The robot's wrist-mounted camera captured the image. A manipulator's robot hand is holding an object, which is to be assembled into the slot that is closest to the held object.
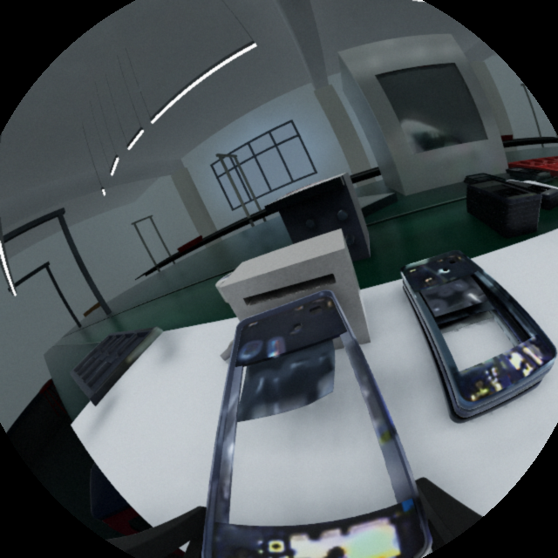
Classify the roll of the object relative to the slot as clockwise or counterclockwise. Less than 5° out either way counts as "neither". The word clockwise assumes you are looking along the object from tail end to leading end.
neither

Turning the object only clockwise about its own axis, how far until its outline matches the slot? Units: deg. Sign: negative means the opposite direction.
-1

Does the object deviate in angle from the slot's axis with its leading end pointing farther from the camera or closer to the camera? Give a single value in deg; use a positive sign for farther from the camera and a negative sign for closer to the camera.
7

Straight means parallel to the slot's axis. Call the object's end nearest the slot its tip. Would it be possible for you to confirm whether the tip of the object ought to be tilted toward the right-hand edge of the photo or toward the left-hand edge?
It ought to be tilted toward the right-hand edge.

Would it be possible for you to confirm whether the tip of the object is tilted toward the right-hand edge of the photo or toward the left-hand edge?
It is tilted toward the left-hand edge.

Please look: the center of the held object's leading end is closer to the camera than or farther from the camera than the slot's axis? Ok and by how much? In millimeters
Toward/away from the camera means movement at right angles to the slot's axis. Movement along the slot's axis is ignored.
8.3 mm farther

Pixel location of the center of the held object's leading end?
[284, 308]

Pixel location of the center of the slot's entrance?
[286, 291]

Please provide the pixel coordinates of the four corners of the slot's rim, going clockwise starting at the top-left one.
[242, 298], [333, 273], [336, 282], [247, 306]

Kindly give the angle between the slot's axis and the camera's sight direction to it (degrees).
33

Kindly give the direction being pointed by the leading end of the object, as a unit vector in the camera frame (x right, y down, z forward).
[-0.03, -0.43, 0.90]

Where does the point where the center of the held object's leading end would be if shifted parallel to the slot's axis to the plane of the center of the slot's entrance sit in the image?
[286, 300]

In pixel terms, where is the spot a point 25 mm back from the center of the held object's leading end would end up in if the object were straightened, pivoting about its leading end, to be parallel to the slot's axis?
[276, 329]
